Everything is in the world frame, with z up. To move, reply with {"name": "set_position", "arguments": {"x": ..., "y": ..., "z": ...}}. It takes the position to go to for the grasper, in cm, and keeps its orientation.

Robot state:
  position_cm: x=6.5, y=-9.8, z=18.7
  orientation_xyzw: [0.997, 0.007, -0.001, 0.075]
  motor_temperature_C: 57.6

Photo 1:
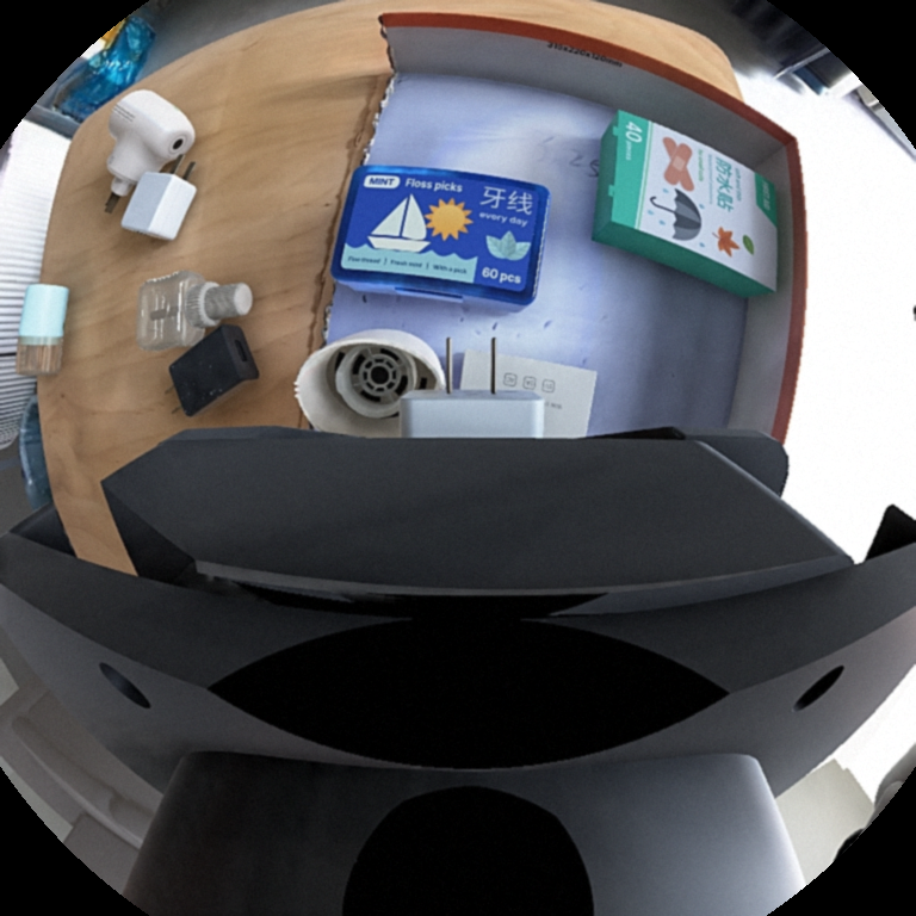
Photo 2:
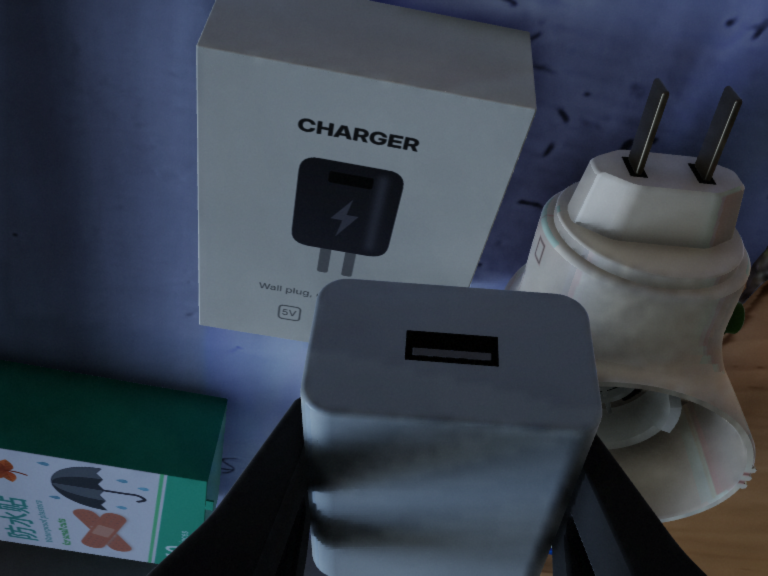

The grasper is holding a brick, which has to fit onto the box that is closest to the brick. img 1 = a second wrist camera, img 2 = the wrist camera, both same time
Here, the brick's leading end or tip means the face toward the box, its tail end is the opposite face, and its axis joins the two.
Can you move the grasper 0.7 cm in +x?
{"name": "set_position", "arguments": {"x": 7.2, "y": -9.8, "z": 18.7}}
